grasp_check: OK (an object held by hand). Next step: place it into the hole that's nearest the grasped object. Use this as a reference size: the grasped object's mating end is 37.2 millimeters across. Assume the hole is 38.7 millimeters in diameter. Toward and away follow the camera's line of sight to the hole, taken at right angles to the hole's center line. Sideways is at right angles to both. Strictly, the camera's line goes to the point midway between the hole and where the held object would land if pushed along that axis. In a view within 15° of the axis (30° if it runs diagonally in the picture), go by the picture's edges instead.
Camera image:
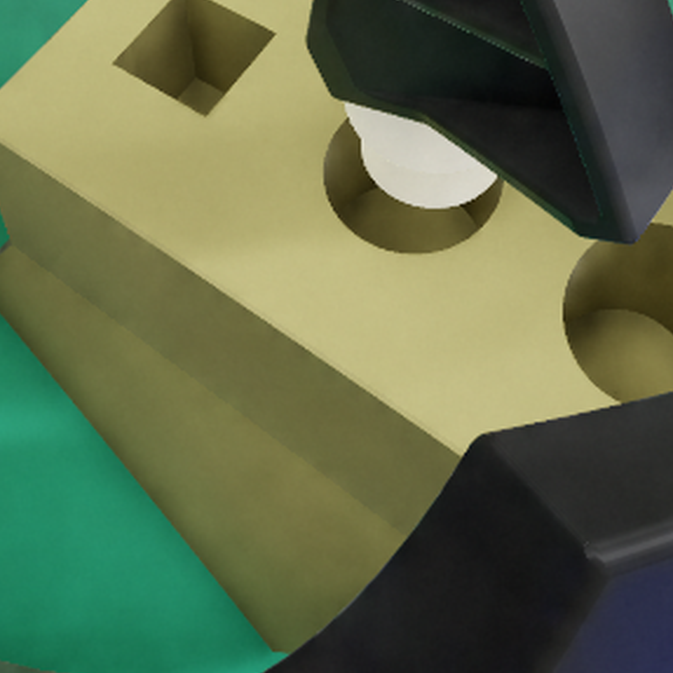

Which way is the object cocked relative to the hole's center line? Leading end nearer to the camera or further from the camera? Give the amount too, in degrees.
1.0° nearer

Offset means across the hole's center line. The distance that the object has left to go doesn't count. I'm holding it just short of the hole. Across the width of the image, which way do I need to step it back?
To the left.

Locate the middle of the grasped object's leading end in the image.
[433, 145]

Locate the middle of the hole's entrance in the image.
[414, 170]

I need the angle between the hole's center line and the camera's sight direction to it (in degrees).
34.6

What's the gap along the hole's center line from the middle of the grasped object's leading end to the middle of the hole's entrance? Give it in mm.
9.1 mm

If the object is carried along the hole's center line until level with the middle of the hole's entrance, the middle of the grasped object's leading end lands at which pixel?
[430, 172]

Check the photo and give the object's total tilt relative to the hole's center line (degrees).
1.4
